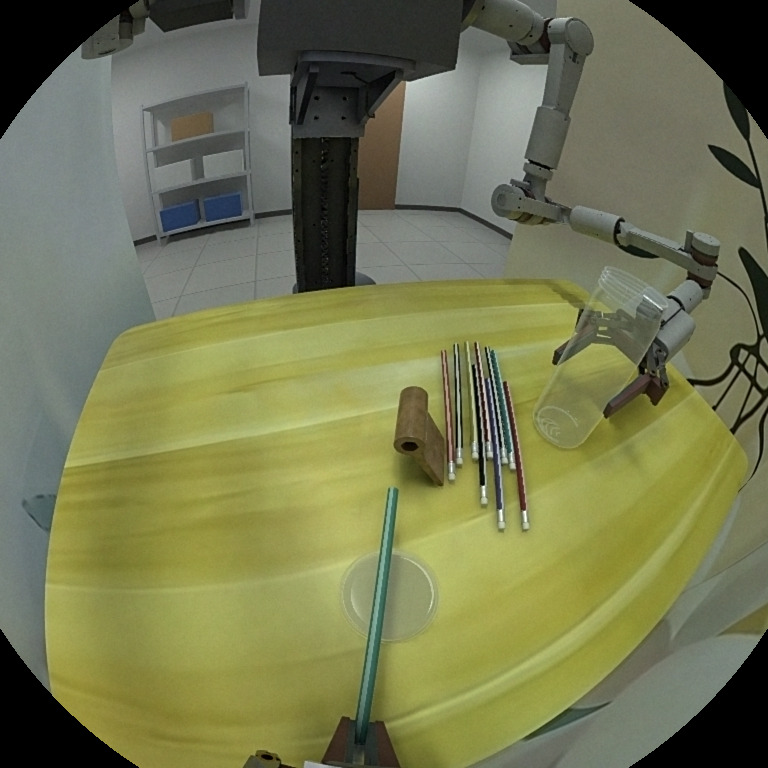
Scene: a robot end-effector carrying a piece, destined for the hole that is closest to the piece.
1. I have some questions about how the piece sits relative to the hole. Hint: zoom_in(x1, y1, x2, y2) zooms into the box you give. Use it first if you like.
zoom_in(340, 420, 460, 540)
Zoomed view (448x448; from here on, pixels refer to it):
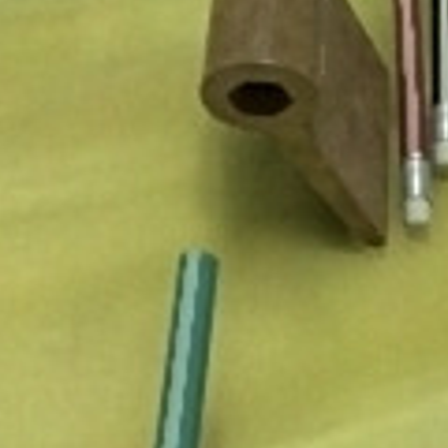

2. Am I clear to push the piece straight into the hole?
Not yet. Tilt the piece's tail end 2.9° further from the camera, pivoting on its leading end. Shift the piece 8 mm to the right and 8 mm nearer to the camera. Then guide it straight in.
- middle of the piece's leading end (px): (199, 260)
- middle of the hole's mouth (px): (260, 99)
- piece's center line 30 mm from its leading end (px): (181, 408)
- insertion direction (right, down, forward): [0.13, -0.68, 0.72]
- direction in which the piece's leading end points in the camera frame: [0.11, -0.64, 0.76]

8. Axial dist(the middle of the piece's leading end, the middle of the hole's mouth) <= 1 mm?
no
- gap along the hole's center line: 32 mm
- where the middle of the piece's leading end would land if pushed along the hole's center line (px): (217, 118)
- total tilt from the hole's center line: 3.0°
